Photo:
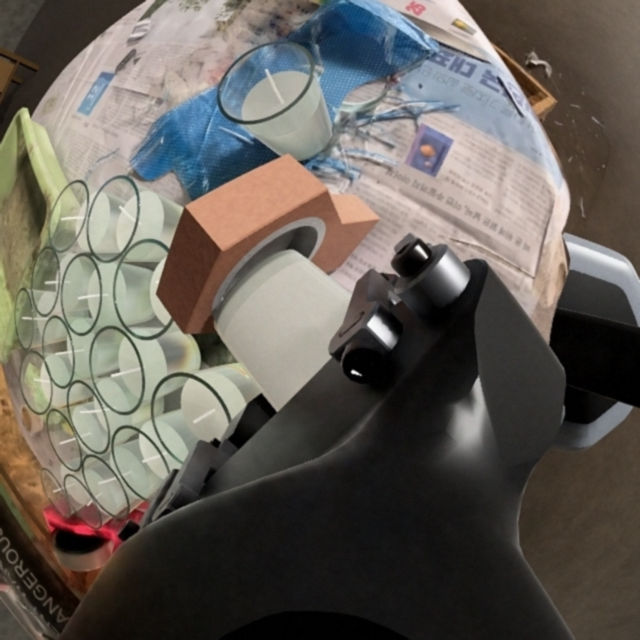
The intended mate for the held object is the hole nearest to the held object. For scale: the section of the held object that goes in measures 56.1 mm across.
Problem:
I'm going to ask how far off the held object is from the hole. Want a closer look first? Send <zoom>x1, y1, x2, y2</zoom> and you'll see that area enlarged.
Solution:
<zoom>110, 140, 370, 400</zoom>
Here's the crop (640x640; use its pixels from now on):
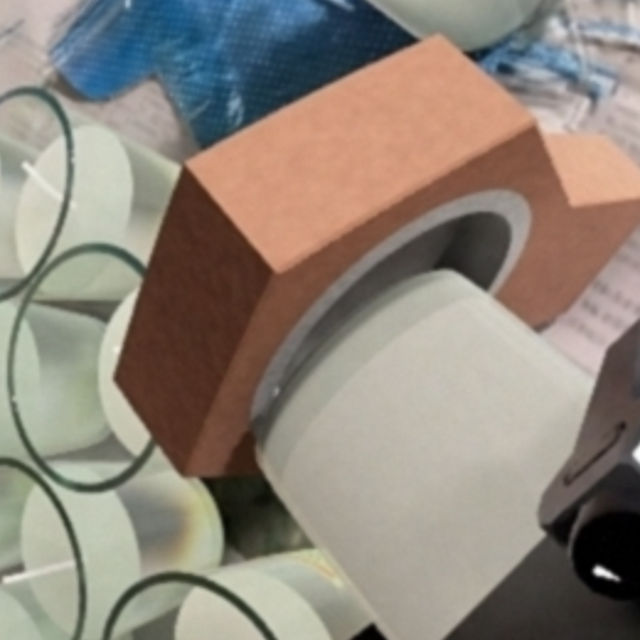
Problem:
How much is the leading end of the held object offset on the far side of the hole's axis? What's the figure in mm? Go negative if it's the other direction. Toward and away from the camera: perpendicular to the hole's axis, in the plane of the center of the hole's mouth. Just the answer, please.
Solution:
-3.0
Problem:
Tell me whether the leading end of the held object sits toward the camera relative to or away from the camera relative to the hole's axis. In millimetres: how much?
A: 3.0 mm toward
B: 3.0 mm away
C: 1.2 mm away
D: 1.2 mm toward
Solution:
A
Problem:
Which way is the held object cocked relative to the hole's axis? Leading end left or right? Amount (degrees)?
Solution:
Left, 2.2°
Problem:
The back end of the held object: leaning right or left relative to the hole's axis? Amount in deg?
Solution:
Right, 2.2°
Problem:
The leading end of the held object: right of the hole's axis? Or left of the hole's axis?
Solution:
Left
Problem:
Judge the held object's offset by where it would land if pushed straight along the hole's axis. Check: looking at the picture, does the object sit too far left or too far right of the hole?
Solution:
Too far left
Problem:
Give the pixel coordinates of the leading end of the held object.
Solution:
[358, 368]
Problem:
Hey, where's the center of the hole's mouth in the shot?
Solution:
[397, 326]
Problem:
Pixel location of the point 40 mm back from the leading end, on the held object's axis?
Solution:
[502, 519]
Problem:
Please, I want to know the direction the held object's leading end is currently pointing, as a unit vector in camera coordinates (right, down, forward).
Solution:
[-0.69, -0.71, 0.12]
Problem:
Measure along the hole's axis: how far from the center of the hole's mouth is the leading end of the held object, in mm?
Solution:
2.2 mm
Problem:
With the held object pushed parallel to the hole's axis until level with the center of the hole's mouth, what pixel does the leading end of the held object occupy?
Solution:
[351, 360]
